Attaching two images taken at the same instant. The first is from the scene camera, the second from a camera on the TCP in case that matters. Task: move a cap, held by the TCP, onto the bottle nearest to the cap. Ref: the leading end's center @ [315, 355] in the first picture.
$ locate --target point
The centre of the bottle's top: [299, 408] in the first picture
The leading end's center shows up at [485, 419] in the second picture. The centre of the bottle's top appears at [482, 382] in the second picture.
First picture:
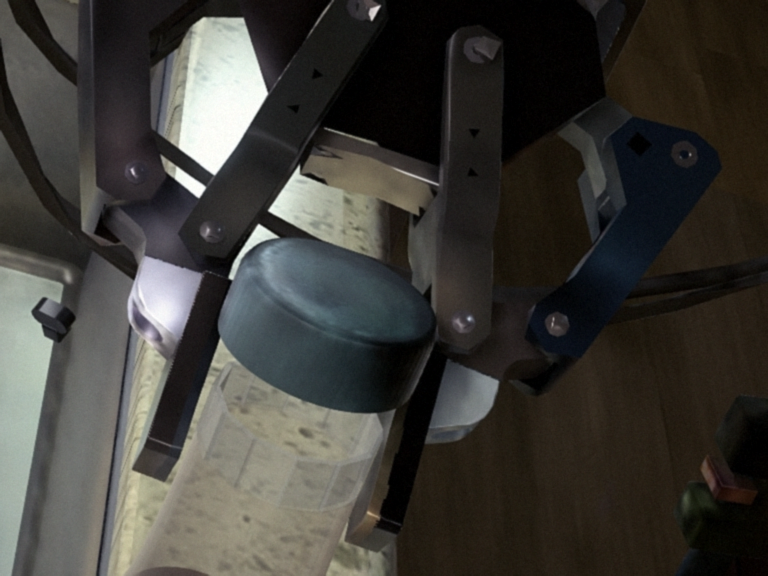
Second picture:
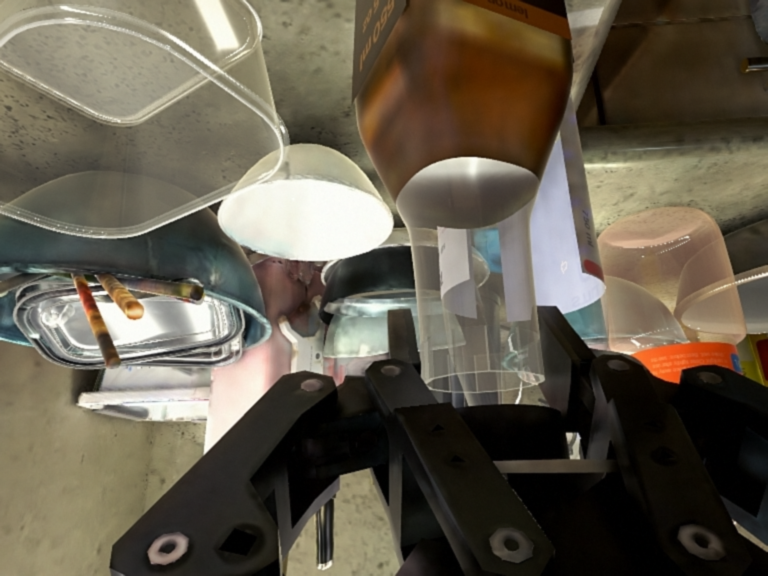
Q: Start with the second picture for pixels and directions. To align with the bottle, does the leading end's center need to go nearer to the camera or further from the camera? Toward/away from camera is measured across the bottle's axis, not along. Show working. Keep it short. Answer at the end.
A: The second picture: leading end at [485, 419], bottle at [482, 382]
The first picture: leading end at [315, 355], bottle at [299, 408]
Let g be the gap along the axis, d the offset away from the second picture's camera, and s the offset to the right in the second picture
s ≈ 0.0 mm
In the second picture it looks 10.1 mm out along the axis: 0.99 g + 0.17 d = 10.1
In the first picture it looks 10.9 mm out along the axis: 0.85 g - 0.5 d + 0.15 s = 10.9
Solving: g = 10.8 mm, d = -3.4 mm
Answer: Further

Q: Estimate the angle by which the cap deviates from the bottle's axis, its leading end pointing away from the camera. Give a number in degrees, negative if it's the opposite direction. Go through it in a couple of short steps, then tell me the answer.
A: If it were straight, the cap would be seen about 84° from end-on
It's seen about 80° from end-on
Its tail end leans 84 - 80 = 4° nearer to the camera, so its leading end points further from the camera
Answer: 4

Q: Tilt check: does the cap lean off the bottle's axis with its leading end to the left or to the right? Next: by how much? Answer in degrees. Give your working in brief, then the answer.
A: Leading end at [485, 419]
10 mm back along its center line: [489, 457]
If it were straight, that would be at [488, 457]
The difference has a component of 0.7 px to the right
At about 3.78 px/mm, that's 0.7 / 3.78 = 0.2 mm
Its tail end leans asin(0.2 / 10) = 1° that way, so its leading end points to the left
Answer: 1° left
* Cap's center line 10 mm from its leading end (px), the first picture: [332, 312]
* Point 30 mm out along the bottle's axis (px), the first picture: [349, 284]
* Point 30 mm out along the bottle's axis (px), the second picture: [491, 494]
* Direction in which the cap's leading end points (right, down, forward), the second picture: [-0.03, -0.91, 0.41]
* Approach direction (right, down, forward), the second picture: [-0.02, -0.94, 0.34]
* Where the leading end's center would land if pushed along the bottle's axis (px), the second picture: [482, 380]
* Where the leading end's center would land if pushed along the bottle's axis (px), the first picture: [297, 399]

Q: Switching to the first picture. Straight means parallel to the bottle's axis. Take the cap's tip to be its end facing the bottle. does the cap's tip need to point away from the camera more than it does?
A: yes

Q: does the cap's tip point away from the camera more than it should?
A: no
